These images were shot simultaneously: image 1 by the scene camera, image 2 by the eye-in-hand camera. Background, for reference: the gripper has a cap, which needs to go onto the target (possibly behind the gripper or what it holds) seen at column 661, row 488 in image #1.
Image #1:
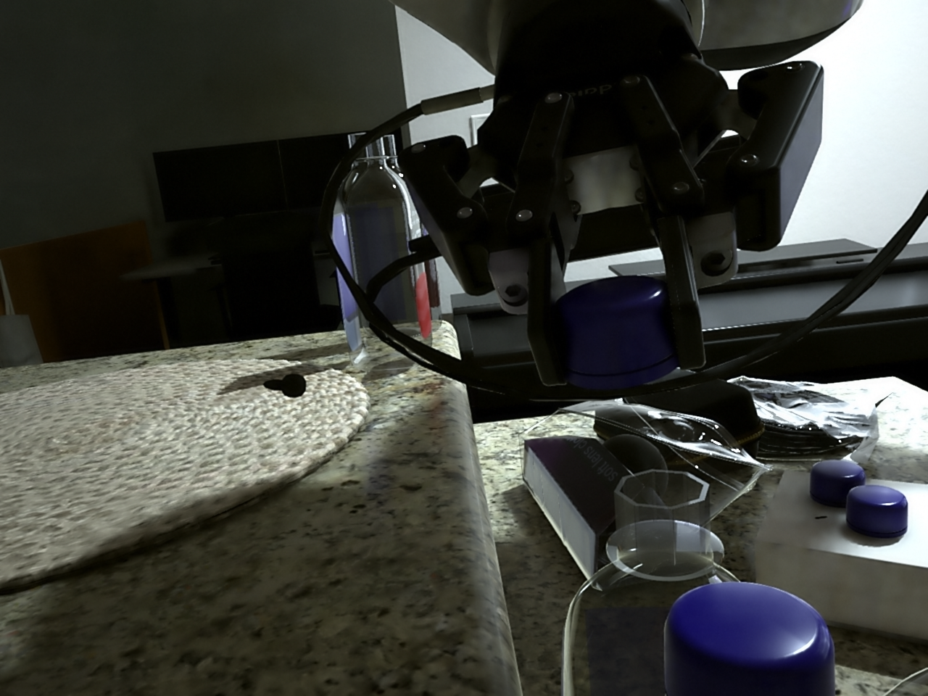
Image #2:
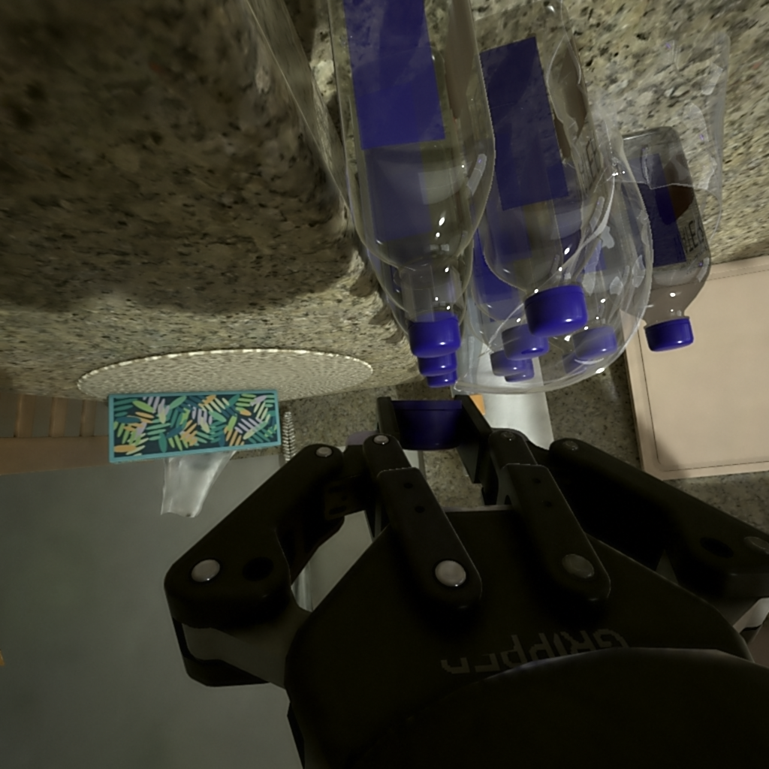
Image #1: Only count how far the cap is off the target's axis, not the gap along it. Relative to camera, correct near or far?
Far

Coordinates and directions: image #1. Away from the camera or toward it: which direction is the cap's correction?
Away from the camera.

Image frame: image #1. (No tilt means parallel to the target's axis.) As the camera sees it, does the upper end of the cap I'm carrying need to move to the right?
Yes

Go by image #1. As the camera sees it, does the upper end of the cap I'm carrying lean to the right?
No

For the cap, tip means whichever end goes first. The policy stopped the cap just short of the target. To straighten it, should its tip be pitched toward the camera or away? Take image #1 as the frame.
Its tip should be pitched toward the camera.

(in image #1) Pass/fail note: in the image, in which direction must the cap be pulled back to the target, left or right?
Right

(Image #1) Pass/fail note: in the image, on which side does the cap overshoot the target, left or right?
Left

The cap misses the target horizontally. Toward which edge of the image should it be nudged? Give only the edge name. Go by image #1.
right
